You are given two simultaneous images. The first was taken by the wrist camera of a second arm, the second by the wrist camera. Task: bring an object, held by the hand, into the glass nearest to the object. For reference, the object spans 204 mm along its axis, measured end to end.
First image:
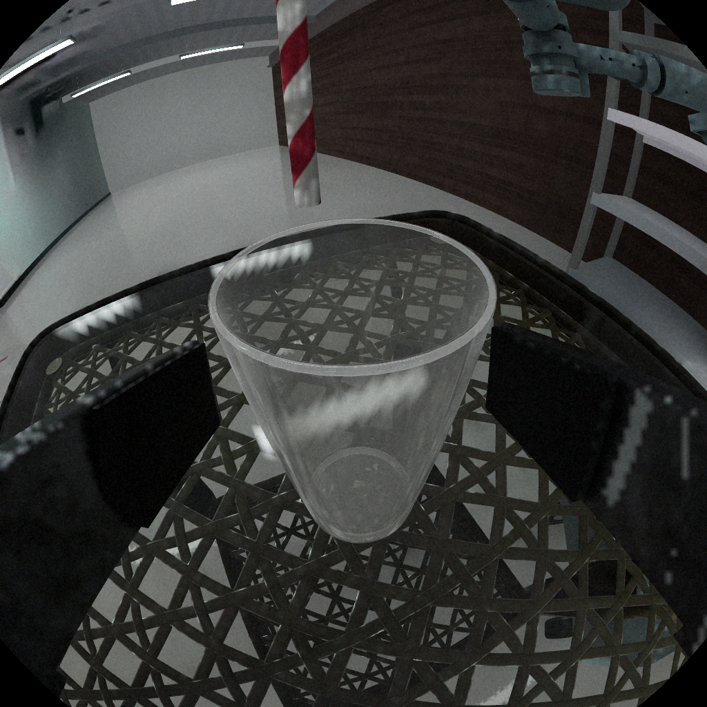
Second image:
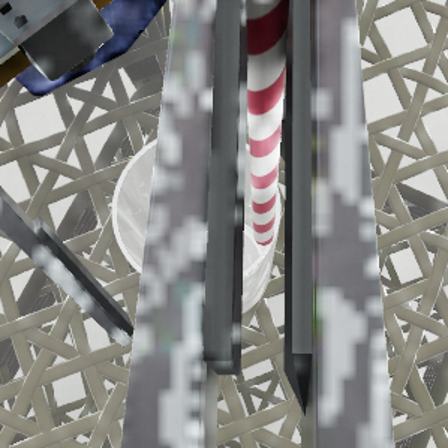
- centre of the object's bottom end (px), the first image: [308, 203]
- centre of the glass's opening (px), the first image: [351, 264]
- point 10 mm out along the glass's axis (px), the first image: [349, 217]
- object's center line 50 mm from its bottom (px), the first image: [291, 14]
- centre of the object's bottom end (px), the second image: [263, 235]
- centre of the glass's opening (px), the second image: [196, 207]
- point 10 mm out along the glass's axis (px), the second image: [193, 200]
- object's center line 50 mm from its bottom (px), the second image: [264, 193]
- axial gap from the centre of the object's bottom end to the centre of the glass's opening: 6 mm
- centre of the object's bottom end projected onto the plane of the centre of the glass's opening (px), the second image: [263, 239]
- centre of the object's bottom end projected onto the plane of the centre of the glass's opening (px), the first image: [310, 226]
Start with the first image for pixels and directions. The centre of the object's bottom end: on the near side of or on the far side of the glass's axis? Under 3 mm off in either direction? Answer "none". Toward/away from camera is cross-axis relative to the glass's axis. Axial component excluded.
far side
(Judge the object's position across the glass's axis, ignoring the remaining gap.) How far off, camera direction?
24 mm too far from the camera.
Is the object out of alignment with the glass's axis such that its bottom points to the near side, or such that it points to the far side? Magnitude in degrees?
0 degrees
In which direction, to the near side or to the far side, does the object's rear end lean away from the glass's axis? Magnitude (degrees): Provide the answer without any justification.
0 degrees
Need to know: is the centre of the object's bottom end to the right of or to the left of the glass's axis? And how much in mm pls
left, 8 mm
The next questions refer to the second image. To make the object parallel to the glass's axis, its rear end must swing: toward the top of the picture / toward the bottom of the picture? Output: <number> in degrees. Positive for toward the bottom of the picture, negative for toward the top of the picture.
1
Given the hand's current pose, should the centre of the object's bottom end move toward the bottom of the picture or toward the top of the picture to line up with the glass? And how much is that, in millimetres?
up, 11 mm
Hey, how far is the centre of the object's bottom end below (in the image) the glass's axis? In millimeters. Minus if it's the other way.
11
